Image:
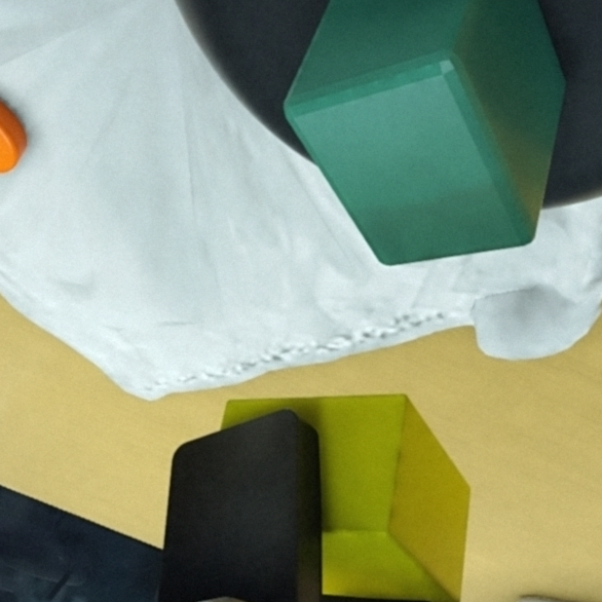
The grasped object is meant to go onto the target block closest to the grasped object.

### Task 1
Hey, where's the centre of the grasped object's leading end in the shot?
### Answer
(355, 444)

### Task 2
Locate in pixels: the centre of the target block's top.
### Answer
(409, 182)

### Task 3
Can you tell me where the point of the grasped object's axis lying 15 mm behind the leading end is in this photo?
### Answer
(340, 533)

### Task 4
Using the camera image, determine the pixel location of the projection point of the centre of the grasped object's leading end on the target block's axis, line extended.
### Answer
(353, 356)

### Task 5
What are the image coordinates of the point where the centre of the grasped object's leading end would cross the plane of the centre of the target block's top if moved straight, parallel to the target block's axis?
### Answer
(403, 285)

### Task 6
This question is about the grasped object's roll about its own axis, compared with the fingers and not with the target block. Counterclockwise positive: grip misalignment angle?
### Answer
-7.9°

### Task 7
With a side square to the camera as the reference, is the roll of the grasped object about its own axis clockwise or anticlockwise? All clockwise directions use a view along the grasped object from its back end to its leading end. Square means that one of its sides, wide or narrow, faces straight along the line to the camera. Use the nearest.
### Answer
anticlockwise

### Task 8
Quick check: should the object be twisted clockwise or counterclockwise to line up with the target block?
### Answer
counterclockwise

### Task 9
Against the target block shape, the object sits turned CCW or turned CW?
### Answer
CW

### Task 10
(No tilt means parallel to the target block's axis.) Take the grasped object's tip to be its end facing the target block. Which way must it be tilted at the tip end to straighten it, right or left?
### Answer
right

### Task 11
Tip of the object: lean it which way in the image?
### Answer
Right

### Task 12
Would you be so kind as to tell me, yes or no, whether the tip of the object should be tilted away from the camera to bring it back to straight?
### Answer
Yes

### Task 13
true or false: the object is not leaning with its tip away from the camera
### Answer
true

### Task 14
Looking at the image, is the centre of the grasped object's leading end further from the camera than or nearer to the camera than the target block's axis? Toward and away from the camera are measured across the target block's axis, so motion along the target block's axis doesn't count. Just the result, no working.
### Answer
further

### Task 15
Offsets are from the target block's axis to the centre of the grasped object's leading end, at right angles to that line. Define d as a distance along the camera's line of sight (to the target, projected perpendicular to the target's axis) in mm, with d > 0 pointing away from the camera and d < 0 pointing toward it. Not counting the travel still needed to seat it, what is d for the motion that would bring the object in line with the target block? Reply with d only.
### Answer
-25.2
